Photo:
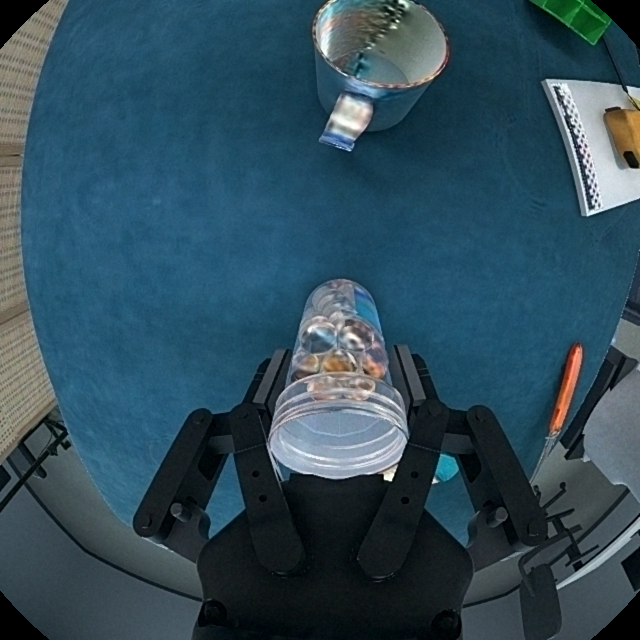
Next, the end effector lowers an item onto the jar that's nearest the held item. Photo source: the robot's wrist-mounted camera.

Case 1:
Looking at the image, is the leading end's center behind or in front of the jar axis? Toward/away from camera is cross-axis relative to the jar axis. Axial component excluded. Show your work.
Leading end at (340, 415), jar at (338, 397)
Gap along the axis ≈ 7.1 mm
Pushed straight on, it lands at (339, 405)
Its miss has a component of 8.3 px away from the viewer
Scale that way ≈ 1.78 px/mm
Offset = 8.3 / 1.78 = 4.7 mm
Answer: behind

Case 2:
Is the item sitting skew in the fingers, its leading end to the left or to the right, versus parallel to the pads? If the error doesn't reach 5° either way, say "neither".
neither

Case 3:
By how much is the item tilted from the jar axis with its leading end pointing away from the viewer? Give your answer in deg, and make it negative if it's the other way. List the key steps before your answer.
Leading end at (340, 415)
10 mm back along its center line: (340, 435)
If it were straight, that would be at (340, 431)
The difference has a component of 4.2 px away from the viewer
At about 1.76 px/mm, that's 4.2 / 1.76 = 2.4 mm
Its rear end leans asin(2.4 / 10) = 14° that way, so its leading end points toward the viewer
Answer: -14

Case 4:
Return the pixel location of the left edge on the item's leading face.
(276, 414)

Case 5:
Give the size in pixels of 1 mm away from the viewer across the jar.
1.8

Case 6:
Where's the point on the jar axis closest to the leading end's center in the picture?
(339, 407)

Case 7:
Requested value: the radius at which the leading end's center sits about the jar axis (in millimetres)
4.7
